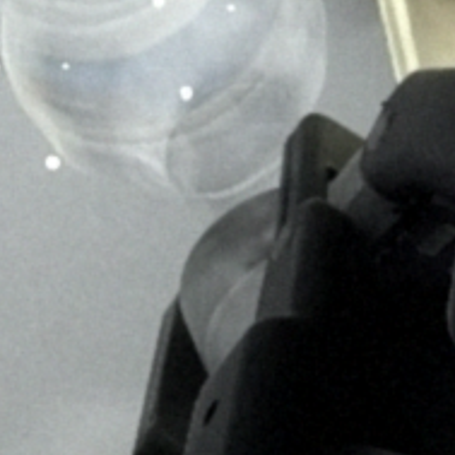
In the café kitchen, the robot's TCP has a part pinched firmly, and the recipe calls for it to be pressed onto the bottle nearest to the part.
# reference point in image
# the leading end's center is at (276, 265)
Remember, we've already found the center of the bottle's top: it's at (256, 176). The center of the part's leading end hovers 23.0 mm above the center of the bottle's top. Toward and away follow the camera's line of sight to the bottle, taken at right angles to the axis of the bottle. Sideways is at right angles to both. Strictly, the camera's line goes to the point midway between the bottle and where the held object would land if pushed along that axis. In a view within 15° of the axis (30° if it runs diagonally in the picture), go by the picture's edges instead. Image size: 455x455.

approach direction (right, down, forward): [-0.34, -0.40, 0.85]
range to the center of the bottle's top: 21.3 cm
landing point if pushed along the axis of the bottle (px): (223, 175)
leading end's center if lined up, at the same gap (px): (312, 265)
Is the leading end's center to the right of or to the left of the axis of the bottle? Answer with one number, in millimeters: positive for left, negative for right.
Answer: 4.3
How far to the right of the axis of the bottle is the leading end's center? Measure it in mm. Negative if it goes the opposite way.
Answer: -4.3
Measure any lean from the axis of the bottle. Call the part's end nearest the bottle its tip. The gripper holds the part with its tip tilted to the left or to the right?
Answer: The tip is tilted to the right.
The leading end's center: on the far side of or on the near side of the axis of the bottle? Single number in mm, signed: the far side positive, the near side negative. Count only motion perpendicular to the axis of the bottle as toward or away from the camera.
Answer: -3.8
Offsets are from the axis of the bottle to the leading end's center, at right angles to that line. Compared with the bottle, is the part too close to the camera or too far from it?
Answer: Too close
